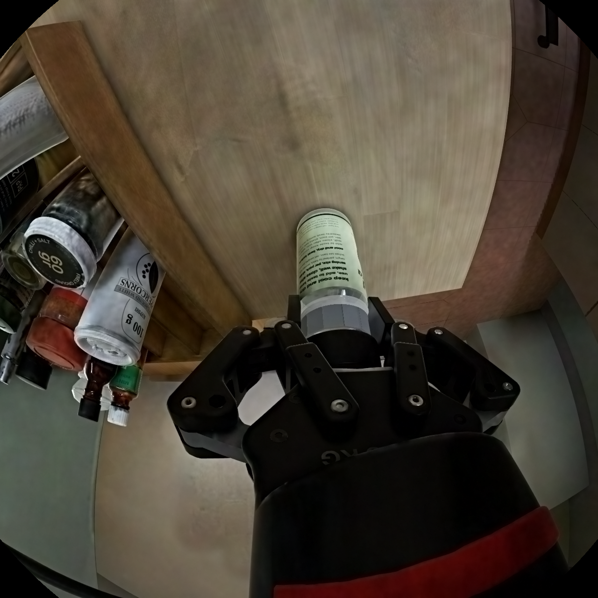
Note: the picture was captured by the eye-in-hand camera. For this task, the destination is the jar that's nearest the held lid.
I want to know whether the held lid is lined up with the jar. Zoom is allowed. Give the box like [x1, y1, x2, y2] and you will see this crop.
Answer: [270, 280, 390, 400]
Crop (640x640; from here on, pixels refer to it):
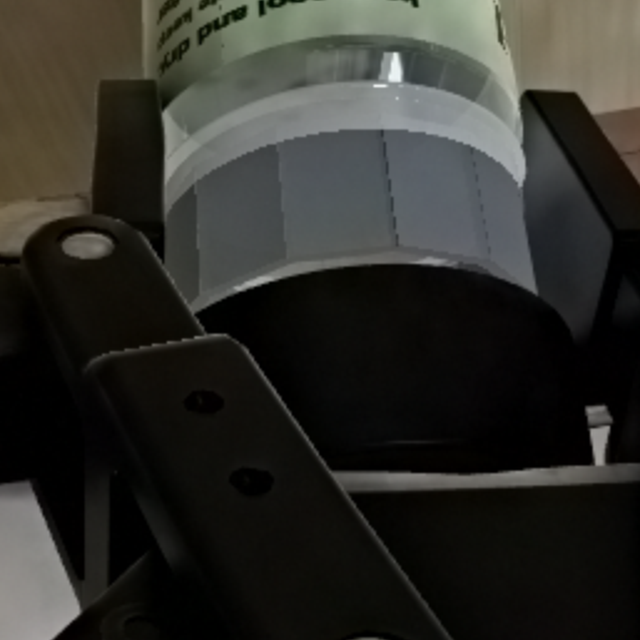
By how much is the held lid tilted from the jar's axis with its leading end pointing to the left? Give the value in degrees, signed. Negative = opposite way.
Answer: 0
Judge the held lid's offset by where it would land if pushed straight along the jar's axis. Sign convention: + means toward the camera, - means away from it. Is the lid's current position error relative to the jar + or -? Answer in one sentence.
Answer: The error is +.
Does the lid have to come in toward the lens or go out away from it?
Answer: out
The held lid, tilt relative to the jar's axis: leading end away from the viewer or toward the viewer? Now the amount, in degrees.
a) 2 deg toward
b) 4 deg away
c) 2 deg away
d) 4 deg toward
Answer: b
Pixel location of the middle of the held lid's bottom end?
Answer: [356, 384]
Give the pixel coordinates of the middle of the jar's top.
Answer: [354, 340]
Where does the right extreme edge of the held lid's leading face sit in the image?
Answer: [575, 359]
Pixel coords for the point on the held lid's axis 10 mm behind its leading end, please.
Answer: [363, 466]
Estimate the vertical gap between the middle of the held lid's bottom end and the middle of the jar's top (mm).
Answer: 6 mm
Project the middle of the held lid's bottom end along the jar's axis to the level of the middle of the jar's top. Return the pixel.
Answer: [351, 332]
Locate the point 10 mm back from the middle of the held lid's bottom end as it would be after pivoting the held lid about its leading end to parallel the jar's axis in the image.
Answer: [364, 469]
